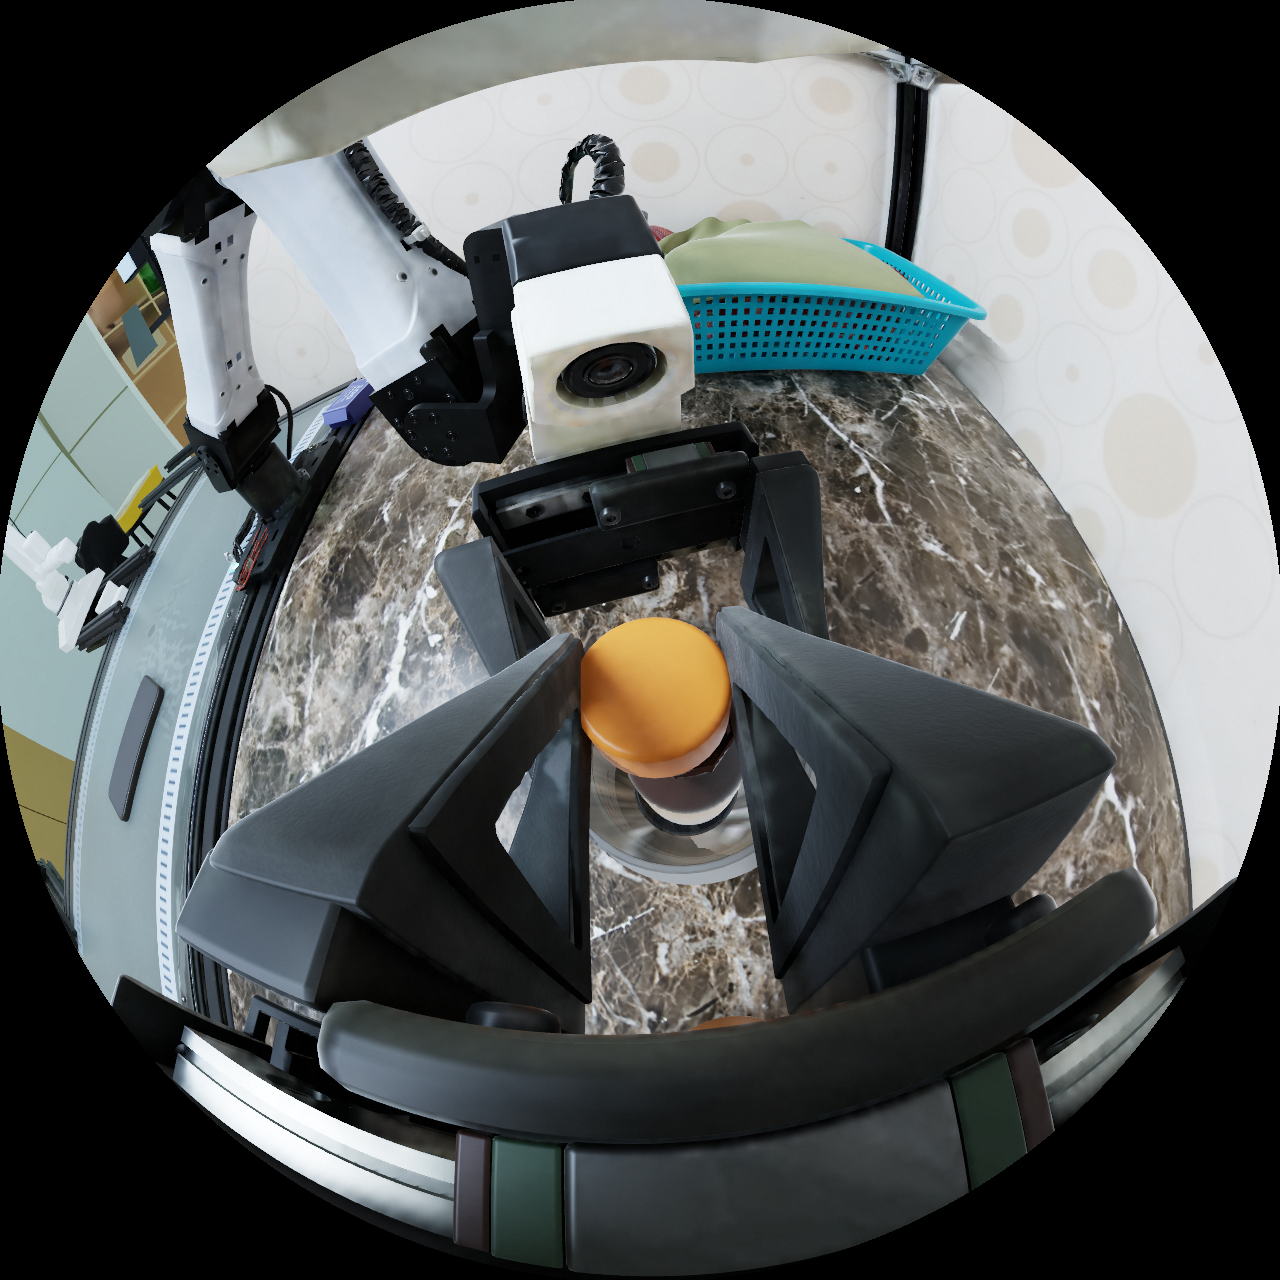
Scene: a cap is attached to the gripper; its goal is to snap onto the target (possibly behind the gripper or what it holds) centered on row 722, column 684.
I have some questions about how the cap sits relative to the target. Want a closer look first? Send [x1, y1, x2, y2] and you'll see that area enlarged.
[500, 570, 780, 850]
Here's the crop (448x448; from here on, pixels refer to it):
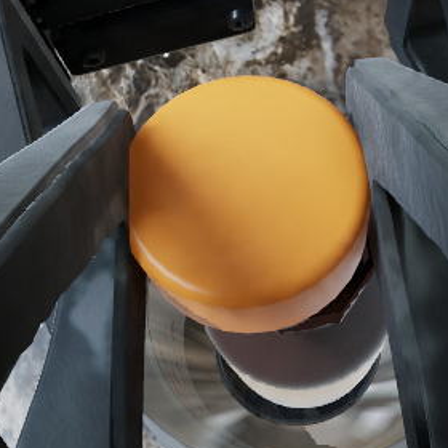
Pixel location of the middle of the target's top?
(295, 243)
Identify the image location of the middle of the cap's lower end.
(251, 221)
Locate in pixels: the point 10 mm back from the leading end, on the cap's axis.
(243, 191)
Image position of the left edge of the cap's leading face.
(139, 238)
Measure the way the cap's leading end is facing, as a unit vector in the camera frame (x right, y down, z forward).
[0.14, 0.52, 0.84]
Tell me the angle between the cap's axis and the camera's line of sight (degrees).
24°
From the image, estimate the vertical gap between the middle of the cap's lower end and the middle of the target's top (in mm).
16.5 mm
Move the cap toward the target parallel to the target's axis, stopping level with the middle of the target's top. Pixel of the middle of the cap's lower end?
(259, 253)
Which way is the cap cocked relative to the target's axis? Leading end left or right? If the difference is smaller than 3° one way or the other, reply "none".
none
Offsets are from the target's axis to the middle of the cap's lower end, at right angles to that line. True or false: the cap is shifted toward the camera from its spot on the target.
True
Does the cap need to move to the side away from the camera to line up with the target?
Yes
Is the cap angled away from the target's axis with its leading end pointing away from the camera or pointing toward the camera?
toward
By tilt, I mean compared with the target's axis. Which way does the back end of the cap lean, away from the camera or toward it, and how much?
Away from the camera, 4 degrees.
